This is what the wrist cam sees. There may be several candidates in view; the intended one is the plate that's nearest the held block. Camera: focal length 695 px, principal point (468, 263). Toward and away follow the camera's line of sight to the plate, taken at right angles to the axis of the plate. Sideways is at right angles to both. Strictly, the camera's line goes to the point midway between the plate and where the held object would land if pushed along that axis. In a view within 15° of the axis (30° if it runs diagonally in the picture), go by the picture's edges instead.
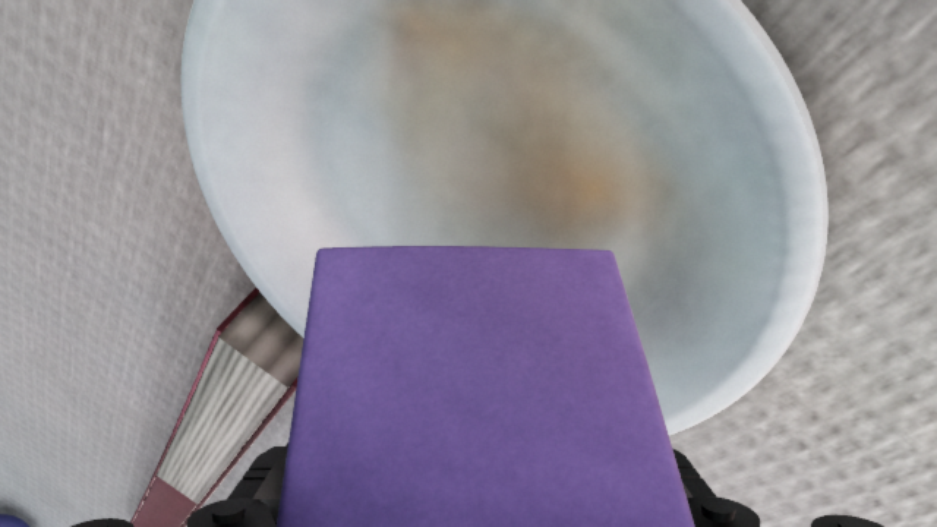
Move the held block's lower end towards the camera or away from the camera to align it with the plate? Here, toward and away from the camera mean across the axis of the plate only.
Towards
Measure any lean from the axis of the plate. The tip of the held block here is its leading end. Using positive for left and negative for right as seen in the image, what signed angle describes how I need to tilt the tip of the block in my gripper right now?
-26°
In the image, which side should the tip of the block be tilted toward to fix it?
Right
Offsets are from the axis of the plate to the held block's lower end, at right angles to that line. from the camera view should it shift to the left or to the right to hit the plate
to the left
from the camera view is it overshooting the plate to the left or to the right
to the right
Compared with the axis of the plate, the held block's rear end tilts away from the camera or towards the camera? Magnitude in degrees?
Away, 1 degree
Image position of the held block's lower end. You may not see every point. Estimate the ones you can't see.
(459, 333)
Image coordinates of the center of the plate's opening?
(449, 229)
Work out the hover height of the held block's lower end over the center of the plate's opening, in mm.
22 mm
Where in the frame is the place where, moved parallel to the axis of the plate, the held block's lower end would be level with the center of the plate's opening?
(490, 279)
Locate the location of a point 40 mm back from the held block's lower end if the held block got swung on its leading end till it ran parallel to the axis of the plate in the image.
(386, 460)
